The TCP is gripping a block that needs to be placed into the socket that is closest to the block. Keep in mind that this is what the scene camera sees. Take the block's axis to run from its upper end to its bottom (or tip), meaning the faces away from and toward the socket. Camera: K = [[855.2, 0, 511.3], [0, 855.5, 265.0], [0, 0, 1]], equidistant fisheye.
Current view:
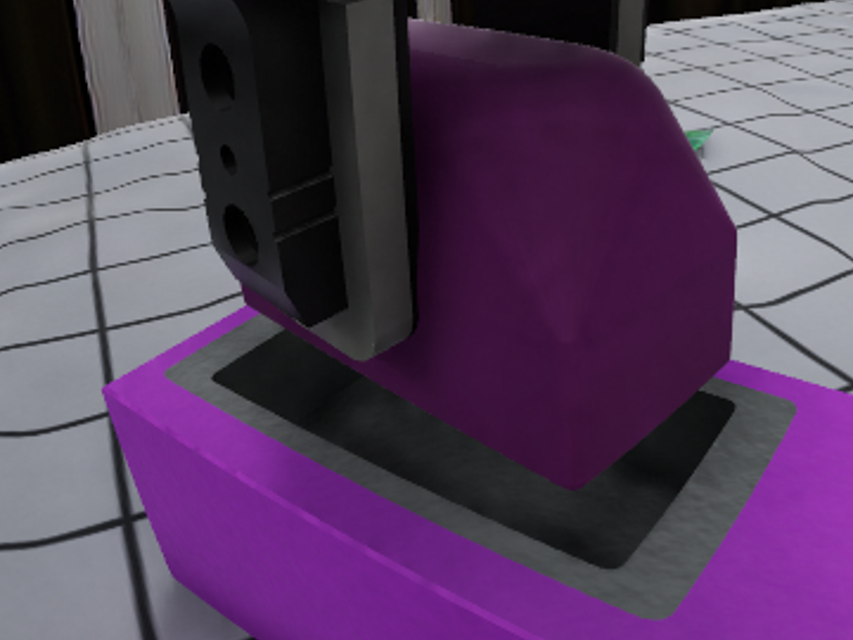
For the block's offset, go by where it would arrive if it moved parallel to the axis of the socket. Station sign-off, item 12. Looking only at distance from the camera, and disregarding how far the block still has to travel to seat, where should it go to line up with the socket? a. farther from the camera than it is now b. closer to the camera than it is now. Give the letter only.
b
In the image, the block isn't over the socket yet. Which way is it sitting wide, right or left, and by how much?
Right, 1.6 mm
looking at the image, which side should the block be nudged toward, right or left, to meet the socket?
left
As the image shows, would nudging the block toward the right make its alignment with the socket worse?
Yes
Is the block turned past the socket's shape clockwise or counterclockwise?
clockwise
